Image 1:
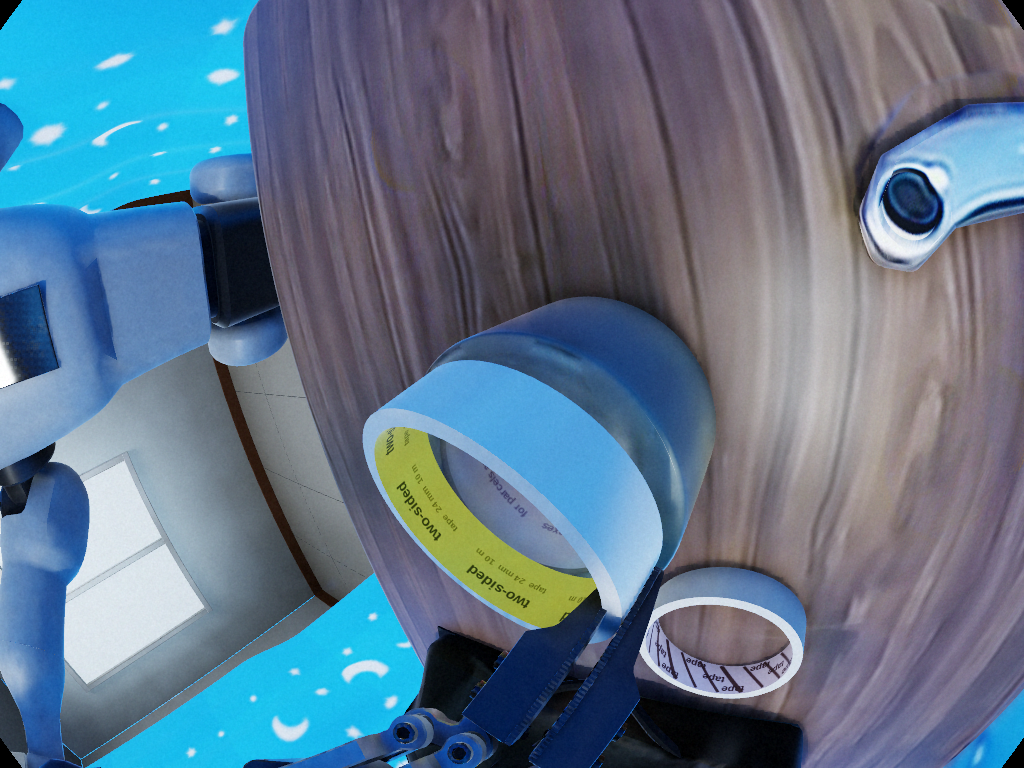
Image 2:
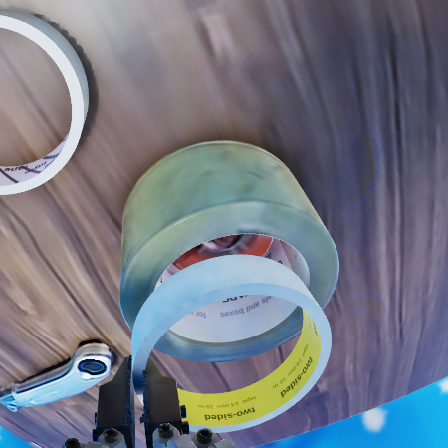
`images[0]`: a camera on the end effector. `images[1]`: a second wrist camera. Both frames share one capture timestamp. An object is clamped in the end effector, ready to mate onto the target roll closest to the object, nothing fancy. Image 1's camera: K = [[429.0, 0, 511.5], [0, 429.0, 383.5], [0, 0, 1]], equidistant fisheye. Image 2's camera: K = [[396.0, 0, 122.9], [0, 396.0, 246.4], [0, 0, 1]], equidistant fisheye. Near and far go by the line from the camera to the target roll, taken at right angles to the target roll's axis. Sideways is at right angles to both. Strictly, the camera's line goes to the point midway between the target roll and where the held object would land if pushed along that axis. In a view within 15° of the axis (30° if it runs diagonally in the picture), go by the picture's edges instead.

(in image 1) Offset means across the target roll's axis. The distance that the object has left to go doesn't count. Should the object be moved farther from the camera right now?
Yes

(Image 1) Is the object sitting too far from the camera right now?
No

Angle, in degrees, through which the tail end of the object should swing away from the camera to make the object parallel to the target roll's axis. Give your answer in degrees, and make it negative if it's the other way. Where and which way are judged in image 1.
-12.7
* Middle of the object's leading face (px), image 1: (522, 491)
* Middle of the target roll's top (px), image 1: (526, 489)
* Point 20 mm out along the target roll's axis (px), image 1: (495, 520)
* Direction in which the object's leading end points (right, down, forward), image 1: [0.59, -0.51, 0.62]
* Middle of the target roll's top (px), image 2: (233, 299)
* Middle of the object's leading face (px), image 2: (225, 337)
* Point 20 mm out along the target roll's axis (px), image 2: (240, 330)
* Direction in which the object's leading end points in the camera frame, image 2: [0.00, -0.44, 0.90]
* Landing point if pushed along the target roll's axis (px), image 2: (221, 316)
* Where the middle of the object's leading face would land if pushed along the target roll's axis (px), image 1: (544, 469)

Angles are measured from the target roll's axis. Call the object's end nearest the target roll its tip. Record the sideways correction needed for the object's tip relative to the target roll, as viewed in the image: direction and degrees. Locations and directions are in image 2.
Right, 5.2°

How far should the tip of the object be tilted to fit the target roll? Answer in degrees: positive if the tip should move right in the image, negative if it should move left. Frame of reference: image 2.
+5.2°
